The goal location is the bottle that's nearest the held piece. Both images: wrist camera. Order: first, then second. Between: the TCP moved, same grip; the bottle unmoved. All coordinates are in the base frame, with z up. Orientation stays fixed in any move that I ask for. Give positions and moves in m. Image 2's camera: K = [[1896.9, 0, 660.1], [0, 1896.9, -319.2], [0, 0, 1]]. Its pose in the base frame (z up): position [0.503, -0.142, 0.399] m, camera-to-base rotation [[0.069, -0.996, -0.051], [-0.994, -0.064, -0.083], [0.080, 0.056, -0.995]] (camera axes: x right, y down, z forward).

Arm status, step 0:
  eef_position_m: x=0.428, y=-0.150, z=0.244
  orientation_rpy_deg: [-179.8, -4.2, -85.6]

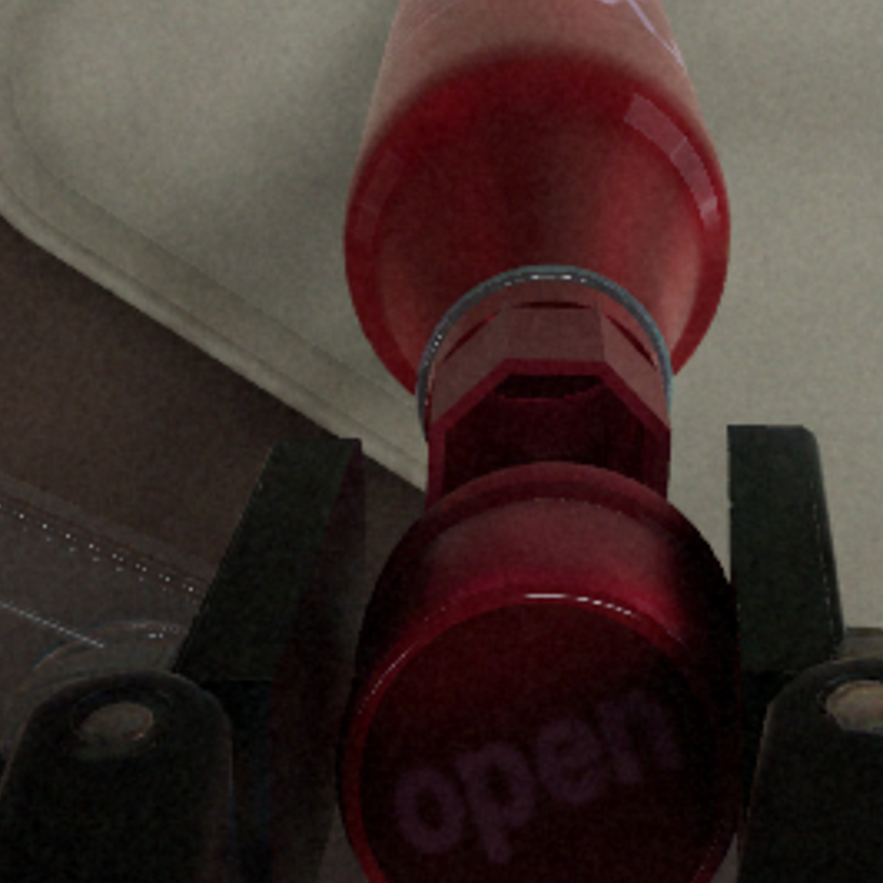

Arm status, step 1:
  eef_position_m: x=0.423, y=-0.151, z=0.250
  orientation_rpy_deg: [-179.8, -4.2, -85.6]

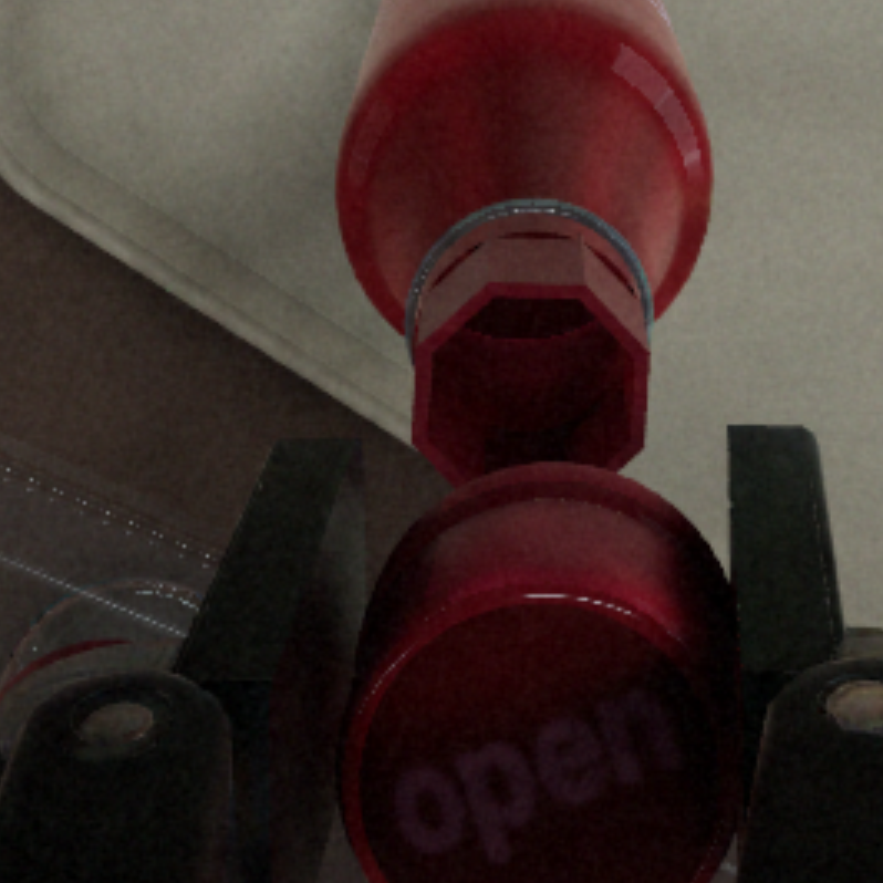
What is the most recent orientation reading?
[-179.8, -4.2, -85.6]
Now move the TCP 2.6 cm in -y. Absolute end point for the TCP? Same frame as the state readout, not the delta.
x=0.423, y=-0.177, z=0.250
